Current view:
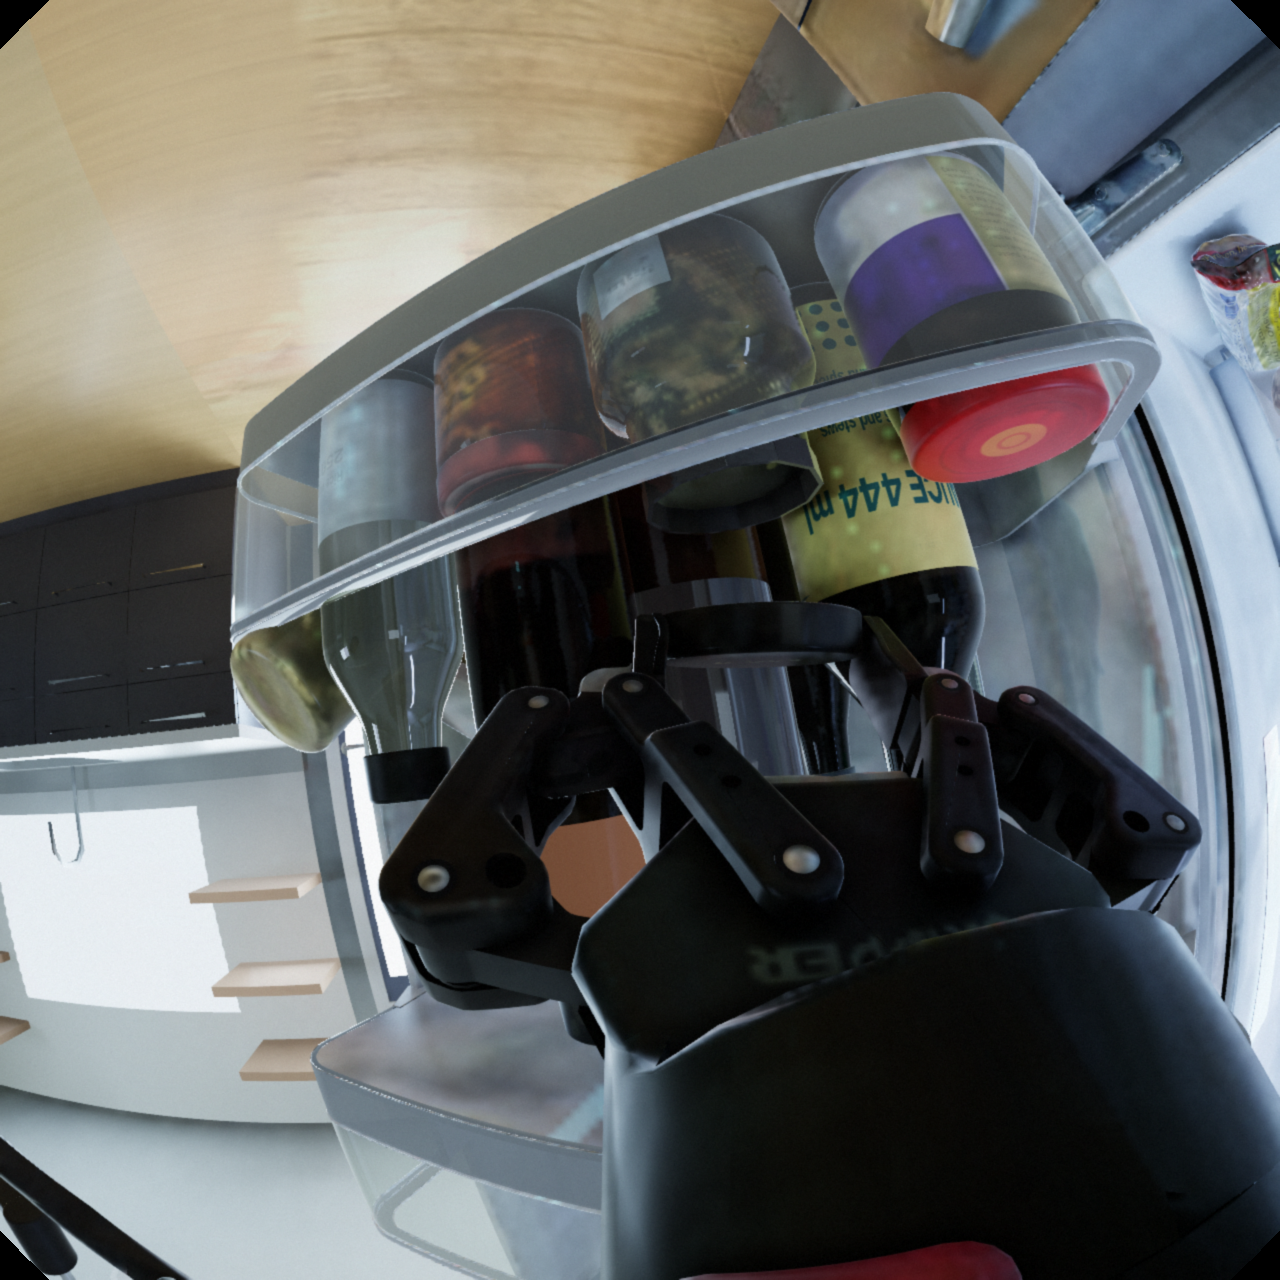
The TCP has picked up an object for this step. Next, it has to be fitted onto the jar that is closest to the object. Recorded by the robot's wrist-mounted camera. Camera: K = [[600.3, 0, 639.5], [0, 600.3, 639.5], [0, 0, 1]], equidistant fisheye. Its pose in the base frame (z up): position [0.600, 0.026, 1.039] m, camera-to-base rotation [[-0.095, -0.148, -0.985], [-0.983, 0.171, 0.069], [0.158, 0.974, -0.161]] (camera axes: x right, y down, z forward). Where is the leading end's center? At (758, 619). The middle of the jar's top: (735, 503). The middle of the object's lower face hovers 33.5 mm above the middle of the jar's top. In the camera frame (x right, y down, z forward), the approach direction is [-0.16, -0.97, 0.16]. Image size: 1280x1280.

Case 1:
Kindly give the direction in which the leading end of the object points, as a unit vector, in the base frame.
[0.04, -0.15, -0.99]
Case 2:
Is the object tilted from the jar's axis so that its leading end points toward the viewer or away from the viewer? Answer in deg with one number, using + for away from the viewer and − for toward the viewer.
-1
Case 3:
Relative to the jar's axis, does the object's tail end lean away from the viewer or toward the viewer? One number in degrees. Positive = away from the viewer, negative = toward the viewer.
1
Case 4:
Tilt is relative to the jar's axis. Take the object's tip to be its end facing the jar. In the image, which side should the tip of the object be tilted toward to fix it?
Left
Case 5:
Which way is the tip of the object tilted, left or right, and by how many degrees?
Right, 9 degrees
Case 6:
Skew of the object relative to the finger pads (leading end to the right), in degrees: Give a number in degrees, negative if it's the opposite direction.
-1
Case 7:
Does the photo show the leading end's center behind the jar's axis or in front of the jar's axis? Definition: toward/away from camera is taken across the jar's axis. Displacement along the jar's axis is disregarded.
behind
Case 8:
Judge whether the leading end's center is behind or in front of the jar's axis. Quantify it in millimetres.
5.4 mm behind
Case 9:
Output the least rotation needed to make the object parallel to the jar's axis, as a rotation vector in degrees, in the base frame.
[9, 2, 0]
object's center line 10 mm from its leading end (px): (759, 654)
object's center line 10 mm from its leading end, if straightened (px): (764, 653)
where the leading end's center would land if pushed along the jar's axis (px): (735, 509)
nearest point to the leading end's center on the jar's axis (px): (758, 615)
